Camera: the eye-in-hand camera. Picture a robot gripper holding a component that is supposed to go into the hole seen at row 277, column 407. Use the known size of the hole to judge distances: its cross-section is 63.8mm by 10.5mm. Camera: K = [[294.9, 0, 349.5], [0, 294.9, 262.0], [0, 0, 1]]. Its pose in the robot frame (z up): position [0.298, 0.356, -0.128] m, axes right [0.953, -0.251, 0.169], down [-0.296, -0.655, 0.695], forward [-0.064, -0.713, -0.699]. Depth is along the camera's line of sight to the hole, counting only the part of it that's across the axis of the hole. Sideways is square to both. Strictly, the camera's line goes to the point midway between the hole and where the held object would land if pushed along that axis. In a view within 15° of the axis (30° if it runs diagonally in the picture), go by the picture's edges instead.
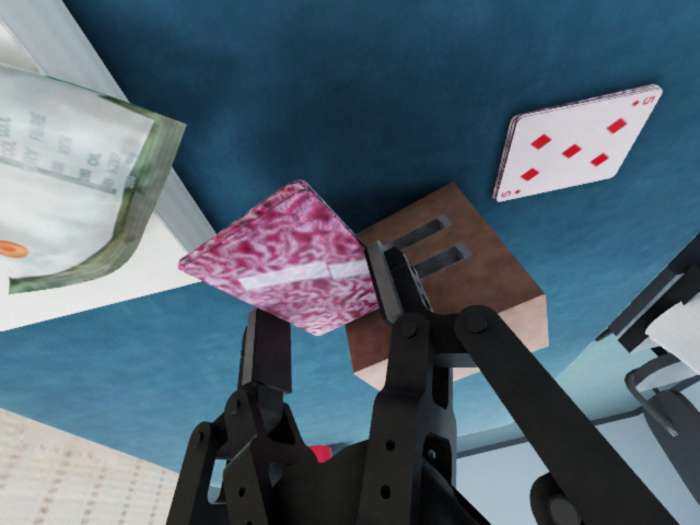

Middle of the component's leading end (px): (359, 312)
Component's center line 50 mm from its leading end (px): (303, 273)
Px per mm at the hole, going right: 1.8
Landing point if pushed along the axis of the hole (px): (362, 315)

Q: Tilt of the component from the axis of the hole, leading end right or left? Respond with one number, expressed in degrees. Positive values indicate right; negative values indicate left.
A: +5

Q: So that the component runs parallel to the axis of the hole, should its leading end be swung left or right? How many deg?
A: Left, 5 degrees

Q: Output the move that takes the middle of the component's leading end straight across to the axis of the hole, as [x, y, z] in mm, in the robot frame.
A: [30.4, 7.7, -11.1]

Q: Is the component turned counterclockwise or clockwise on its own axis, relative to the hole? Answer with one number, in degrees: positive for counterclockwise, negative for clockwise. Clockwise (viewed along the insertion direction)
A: -1

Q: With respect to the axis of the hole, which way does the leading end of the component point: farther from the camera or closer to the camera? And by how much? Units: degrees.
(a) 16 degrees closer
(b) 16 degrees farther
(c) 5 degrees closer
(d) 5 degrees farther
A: d

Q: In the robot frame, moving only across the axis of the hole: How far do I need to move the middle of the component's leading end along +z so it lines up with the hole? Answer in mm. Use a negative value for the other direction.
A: -11.1

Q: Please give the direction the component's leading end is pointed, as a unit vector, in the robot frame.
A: [0.30, -0.95, -0.11]

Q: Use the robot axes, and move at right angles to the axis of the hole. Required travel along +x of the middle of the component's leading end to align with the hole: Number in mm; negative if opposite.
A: +30.4

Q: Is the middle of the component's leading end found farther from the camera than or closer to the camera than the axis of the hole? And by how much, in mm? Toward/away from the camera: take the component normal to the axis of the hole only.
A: Closer, 1.3 mm
